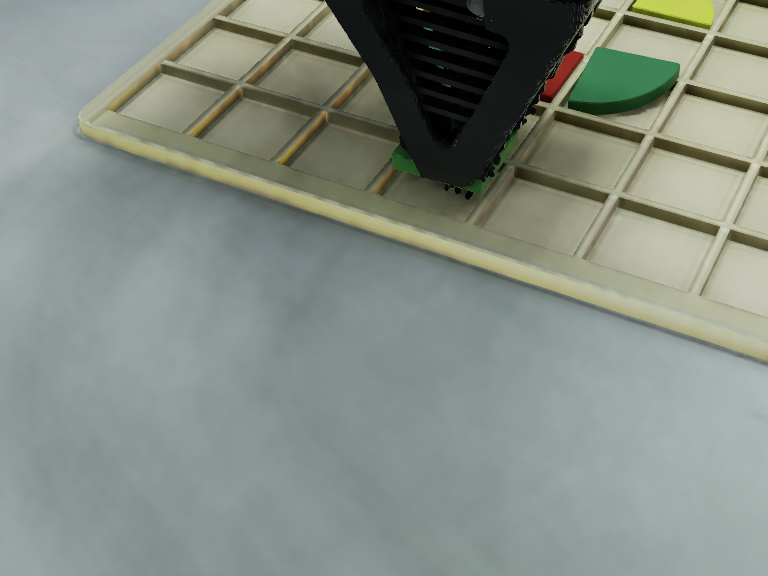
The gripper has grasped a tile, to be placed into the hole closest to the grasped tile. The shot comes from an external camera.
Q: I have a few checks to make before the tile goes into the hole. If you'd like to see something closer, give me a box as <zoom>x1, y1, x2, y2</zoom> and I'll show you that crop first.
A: <zoom>300, 20, 570, 290</zoom>
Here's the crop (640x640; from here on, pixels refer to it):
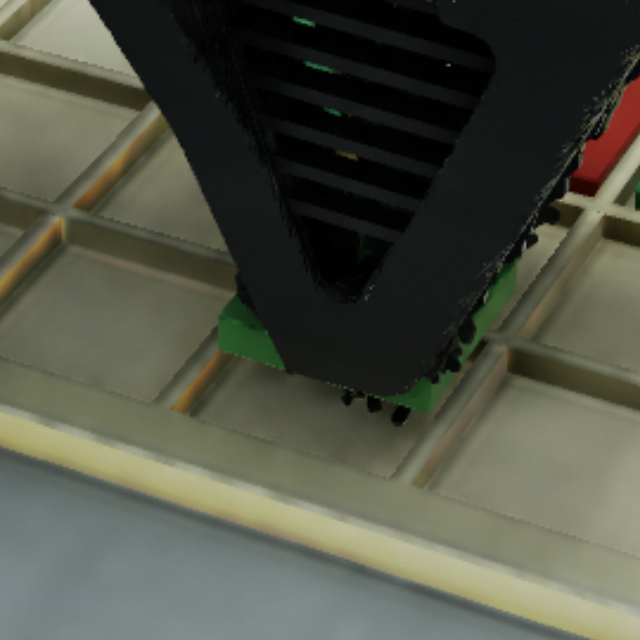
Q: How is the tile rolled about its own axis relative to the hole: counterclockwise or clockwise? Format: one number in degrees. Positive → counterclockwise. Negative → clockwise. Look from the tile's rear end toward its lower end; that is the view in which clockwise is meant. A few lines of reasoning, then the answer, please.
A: Across its lower end, its midline runs from (265, 288) to (474, 350)
Matched to the hole, that would run from (266, 287) to (473, 351)
So it's rolled about 1° counterclockwise
So: 1
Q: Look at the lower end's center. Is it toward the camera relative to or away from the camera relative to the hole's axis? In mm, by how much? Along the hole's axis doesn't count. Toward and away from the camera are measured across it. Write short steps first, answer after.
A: Lower end at (368, 319), hole at (331, 375)
Gap along the axis ≈ 4.9 mm
Pushed straight in, it lands at (367, 353)
Its miss has a component of 21.9 px away from the camera
Scale that way ≈ 5.35 px/mm
Offset = 21.9 / 5.35 = 4.1 mm
So: away, 4.1 mm
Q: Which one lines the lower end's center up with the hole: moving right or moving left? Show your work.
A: Lower end at (368, 319), hole at (331, 375)
Gap along the axis ≈ 4.9 mm
Pushed straight in, it lands at (367, 353)
Its miss has a component of 36.7 px right
Scale that way ≈ 8.78 px/mm
Offset = 36.7 / 8.78 = 4.2 mm
So: left
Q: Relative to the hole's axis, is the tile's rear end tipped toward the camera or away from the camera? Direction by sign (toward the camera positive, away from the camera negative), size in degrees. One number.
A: 0
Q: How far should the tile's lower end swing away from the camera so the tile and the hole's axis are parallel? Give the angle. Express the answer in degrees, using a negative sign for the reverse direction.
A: 0
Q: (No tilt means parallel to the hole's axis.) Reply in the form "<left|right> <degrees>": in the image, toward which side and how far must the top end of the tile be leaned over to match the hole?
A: left 2
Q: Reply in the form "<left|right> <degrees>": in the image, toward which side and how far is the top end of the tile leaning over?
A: right 2
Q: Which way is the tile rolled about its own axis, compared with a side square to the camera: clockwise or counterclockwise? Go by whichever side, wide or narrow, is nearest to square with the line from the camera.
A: clockwise
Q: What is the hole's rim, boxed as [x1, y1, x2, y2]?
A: [166, 279, 492, 479]
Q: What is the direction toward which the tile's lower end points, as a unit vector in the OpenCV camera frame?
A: [0.00, 0.73, 0.68]
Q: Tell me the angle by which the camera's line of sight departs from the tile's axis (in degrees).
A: 53°
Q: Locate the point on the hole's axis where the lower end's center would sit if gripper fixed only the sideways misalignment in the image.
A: (331, 340)
